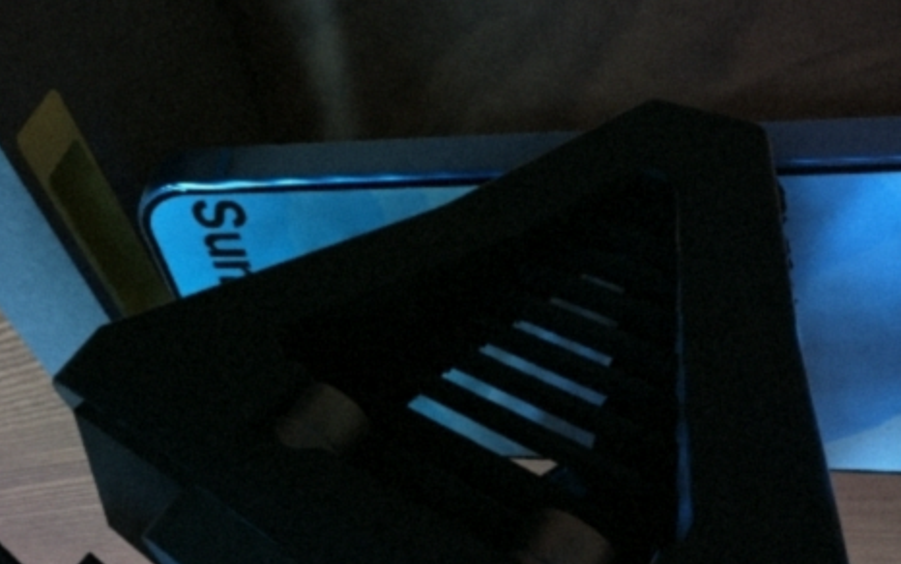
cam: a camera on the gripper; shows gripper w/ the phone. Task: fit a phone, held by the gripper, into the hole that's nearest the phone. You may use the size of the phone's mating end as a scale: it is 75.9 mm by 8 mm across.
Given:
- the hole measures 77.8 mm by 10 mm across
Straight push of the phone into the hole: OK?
Not yet. Tilt the phone's rear end 4 degrees down in the image and 9 degrees closer to the camera, pivoting on its leading end. Then push it straight in.
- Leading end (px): (194, 321)
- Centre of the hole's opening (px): (155, 319)
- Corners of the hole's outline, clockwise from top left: (76, 136), (232, 416), (216, 458), (46, 180)
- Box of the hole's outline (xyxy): [46, 136, 232, 458]
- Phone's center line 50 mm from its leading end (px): (487, 322)
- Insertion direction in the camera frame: [-0.92, 0.00, 0.40]
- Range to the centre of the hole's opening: 16.1 cm
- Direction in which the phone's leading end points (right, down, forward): [-0.97, 0.03, 0.24]
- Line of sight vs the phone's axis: 70 degrees
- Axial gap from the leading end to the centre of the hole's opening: 7.8 mm
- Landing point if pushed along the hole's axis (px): (156, 319)
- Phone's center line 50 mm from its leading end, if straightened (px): (482, 342)
